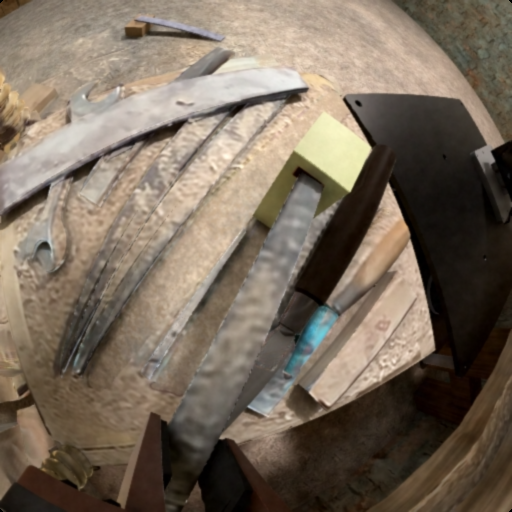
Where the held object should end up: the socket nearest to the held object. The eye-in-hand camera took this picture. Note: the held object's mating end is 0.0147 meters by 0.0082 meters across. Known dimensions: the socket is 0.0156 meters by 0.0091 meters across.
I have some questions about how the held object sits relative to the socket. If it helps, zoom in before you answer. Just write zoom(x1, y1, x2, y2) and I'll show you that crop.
zoom(220, 140, 340, 260)
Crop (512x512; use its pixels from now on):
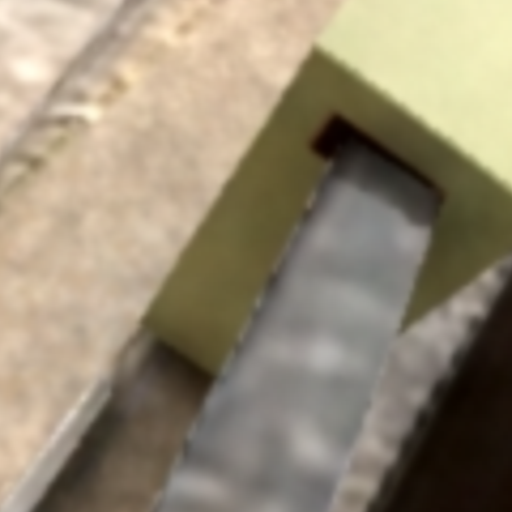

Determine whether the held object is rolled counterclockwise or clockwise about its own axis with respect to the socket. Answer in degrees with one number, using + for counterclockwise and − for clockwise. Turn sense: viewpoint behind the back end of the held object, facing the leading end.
+4

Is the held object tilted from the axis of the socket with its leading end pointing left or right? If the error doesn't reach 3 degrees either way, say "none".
left

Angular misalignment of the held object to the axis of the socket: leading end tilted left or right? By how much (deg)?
7 degrees left
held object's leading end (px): [385, 178]
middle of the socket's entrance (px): [375, 169]
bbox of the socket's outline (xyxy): [308, 112, 444, 222]
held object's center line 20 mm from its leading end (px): [329, 308]
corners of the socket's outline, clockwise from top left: [335, 112], [444, 191], [411, 222], [308, 148]
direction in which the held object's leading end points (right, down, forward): [0.41, -0.86, 0.31]

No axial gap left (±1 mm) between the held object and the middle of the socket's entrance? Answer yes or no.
yes
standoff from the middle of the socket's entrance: 0.6 mm
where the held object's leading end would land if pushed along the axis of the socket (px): [387, 174]
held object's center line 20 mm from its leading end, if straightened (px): [307, 301]
